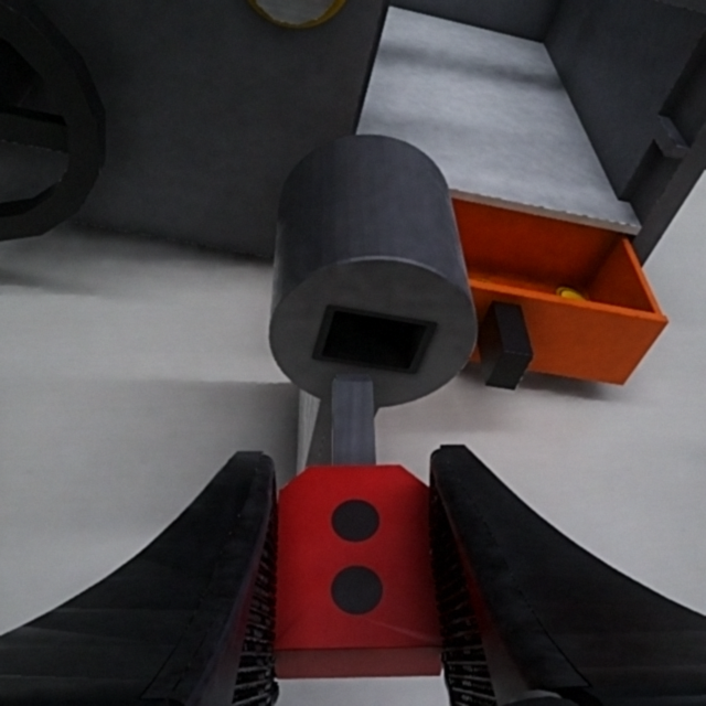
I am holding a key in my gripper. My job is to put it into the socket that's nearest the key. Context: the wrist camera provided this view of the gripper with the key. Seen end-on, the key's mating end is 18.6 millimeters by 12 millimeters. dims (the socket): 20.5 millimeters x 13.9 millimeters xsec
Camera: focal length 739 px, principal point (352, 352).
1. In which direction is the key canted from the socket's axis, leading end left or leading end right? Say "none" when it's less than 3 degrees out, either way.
none
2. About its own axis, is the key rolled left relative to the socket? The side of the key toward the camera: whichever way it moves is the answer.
yes
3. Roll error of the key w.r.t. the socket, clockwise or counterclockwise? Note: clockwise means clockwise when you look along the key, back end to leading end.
counterclockwise
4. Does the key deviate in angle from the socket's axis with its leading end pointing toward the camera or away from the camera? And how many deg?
toward, 1.9 degrees
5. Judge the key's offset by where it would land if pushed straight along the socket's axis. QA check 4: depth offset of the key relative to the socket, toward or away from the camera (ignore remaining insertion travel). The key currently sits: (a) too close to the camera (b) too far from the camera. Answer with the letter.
a
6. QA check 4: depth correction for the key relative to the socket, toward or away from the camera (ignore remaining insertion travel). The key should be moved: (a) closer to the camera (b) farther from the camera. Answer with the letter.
b
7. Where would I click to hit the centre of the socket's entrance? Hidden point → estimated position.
(373, 341)
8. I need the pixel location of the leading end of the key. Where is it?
(352, 375)
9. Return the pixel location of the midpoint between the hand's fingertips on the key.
(354, 499)
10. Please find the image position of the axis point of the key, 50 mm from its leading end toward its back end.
(357, 612)
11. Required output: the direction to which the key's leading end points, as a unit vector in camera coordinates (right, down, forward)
[-0.02, -0.73, 0.68]
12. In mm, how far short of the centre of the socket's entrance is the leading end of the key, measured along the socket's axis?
13 mm
